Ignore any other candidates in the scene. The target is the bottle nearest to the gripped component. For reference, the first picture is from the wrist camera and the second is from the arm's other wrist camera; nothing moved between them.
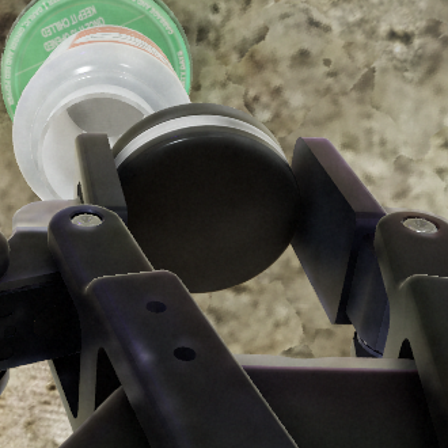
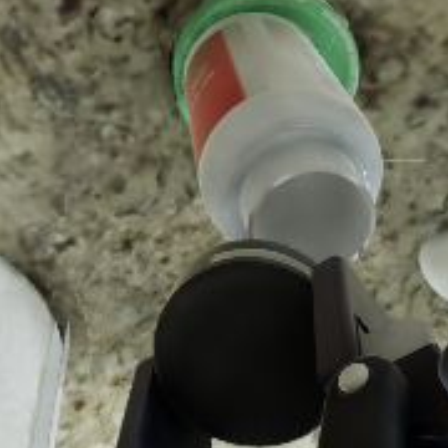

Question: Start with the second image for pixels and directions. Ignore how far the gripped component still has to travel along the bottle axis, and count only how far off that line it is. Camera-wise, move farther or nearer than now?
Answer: Nearer

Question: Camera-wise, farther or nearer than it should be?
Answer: Farther

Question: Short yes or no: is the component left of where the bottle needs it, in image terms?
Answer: Yes

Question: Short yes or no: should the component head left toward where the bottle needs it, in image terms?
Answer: No

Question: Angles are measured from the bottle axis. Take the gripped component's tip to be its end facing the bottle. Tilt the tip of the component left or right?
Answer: Left

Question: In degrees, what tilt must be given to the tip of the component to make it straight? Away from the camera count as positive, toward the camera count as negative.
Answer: -16°

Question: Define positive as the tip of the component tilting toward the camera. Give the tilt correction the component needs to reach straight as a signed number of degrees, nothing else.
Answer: 16
